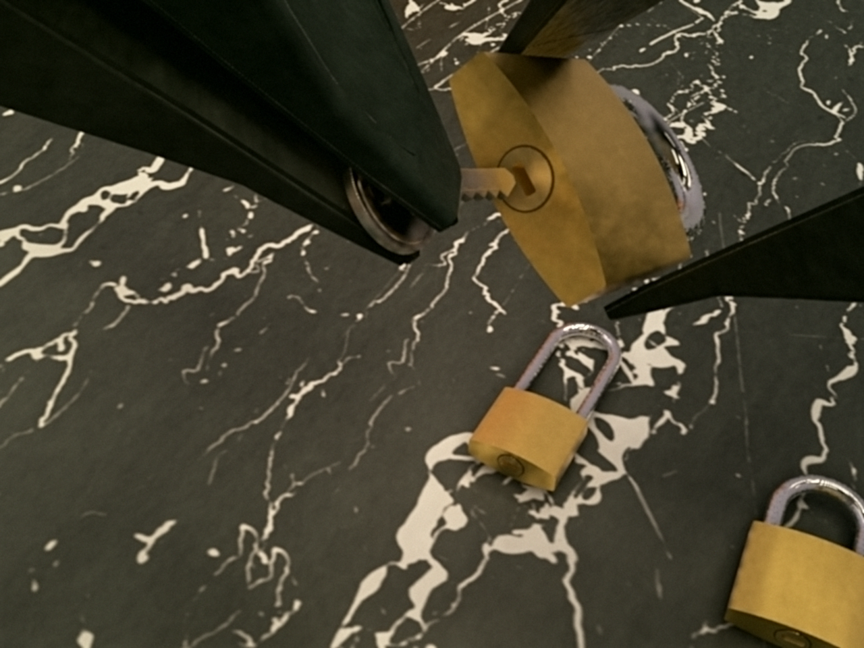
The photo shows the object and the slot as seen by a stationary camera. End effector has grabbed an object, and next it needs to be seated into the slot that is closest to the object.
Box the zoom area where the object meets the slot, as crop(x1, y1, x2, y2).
crop(440, 110, 560, 230)
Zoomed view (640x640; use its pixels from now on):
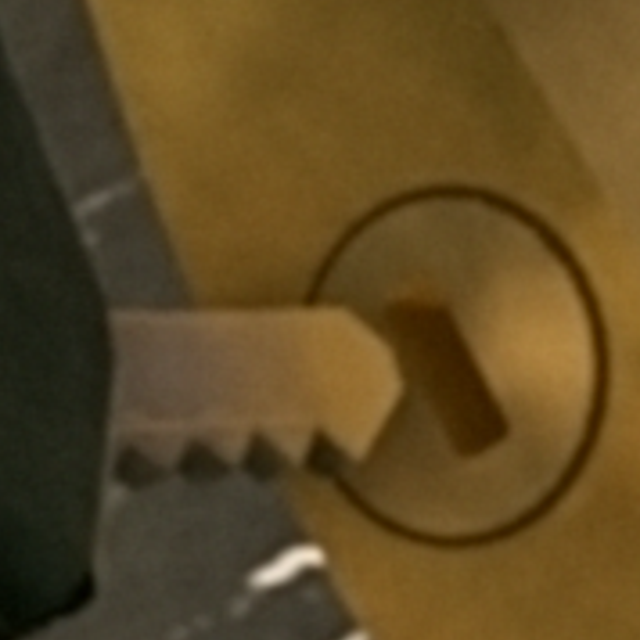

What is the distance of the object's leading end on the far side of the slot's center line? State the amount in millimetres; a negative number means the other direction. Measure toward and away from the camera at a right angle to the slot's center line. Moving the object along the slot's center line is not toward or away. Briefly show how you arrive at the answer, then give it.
Leading end at (374, 373), slot at (446, 368)
Gap along the axis ≈ 3.6 mm
Pushed straight in, it lands at (431, 366)
Its miss has a component of 14.8 px away from the camera
Scale that way ≈ 26.24 px/mm
Offset = 14.8 / 26.24 = 0.6 mm
So: 0.6

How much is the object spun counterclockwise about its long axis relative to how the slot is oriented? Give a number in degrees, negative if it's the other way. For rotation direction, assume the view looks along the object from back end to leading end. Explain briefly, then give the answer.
Across its leading end, its midline runs from (356, 324) to (393, 423)
Matched to the slot, that would run from (351, 327) to (398, 420)
So it's rolled about 7° clockwise
So: -7

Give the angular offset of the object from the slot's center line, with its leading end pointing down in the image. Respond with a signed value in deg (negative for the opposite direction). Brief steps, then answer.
Leading end at (374, 373)
10 mm back along its center line: (202, 383)
If it were straight, that would be at (206, 396)
The difference has a component of 14.3 px up in the image
At about 32.71 px/mm, that's 14.3 / 32.71 = 0.4 mm
Its back end leans asin(0.4 / 10) = 2° that way, so its leading end points down in the image
So: 2

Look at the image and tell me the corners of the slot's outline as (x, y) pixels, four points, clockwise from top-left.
(376, 305), (428, 267), (517, 431), (464, 469)

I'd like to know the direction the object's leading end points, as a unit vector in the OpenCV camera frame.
[0.60, -0.15, 0.79]

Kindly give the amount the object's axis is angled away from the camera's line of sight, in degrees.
32°
